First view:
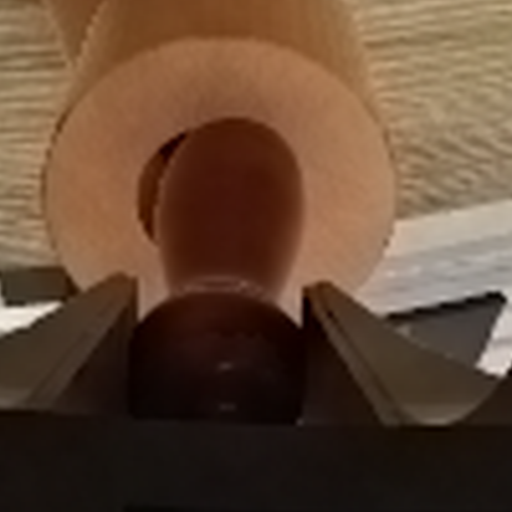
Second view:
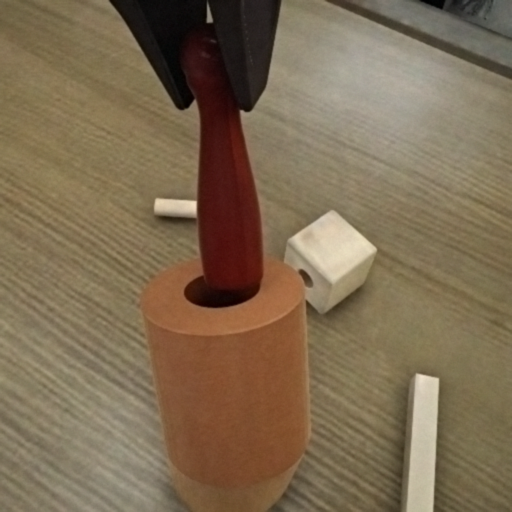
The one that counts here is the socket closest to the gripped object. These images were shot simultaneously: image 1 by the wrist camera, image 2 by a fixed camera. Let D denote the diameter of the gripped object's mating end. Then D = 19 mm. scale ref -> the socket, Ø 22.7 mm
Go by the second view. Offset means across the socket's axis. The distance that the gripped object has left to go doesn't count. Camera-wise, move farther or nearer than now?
Nearer
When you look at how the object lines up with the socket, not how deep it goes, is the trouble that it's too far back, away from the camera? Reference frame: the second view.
Yes
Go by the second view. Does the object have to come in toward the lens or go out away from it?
in
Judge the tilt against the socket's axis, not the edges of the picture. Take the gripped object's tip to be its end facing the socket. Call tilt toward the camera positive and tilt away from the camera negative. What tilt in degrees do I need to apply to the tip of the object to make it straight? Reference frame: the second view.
-3.2°
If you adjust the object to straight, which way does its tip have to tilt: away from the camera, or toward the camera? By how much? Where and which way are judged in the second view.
Away from the camera, 3.2 degrees
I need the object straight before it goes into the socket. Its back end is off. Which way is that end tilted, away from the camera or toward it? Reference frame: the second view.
Away from the camera.
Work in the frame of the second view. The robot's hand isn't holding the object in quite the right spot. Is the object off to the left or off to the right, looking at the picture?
It's off to the right.
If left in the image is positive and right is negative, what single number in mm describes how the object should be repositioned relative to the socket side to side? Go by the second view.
+3.9 mm
